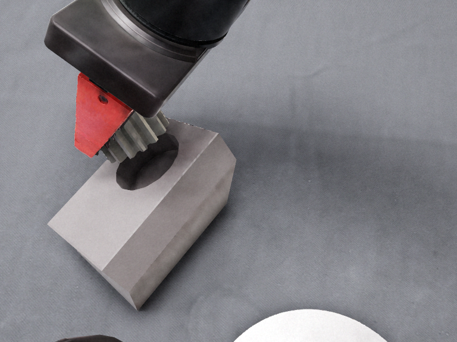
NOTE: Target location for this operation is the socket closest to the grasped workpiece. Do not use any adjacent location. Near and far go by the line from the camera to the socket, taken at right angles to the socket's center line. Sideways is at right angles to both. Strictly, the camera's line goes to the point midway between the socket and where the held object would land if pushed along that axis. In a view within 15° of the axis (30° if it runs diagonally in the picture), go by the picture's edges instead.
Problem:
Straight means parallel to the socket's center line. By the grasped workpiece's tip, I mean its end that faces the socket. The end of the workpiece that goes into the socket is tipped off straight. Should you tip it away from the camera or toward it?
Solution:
away
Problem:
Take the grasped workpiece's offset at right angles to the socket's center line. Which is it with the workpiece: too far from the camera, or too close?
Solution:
Too far from the camera, 11.0 mm.
